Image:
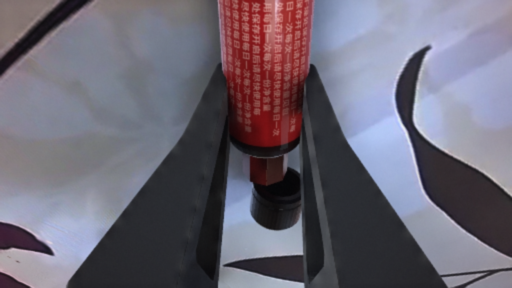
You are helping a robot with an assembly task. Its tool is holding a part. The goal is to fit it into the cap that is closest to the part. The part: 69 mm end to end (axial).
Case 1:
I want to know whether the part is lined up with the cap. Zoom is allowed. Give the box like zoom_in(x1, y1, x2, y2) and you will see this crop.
zoom_in(140, 30, 350, 240)
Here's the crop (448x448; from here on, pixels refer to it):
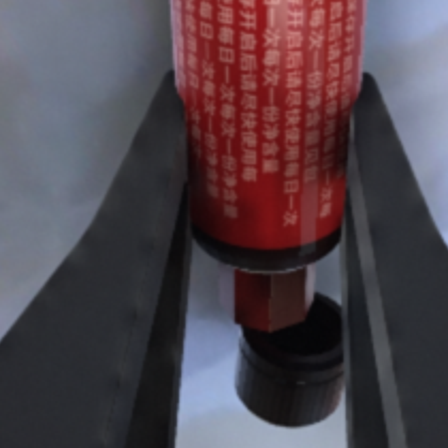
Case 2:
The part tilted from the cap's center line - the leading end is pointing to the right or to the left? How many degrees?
right, 7°
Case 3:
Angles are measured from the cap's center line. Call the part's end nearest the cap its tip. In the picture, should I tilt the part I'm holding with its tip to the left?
Yes
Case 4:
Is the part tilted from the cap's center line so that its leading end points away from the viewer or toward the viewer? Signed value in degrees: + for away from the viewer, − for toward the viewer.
0
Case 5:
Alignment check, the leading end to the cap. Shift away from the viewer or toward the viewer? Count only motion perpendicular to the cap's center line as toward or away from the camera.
away
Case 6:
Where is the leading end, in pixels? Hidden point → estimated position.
(266, 299)
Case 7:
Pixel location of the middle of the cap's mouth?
(300, 323)
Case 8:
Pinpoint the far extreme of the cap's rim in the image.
(304, 294)
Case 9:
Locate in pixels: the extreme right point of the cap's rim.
(344, 332)
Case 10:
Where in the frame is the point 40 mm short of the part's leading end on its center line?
(268, 77)
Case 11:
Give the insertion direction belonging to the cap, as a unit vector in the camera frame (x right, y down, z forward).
[-0.11, 0.77, 0.63]
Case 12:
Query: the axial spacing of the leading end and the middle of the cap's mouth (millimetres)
6.3 mm
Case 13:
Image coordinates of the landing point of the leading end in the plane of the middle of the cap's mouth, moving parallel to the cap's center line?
(261, 327)
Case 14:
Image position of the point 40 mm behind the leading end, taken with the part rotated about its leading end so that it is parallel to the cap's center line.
(303, 82)
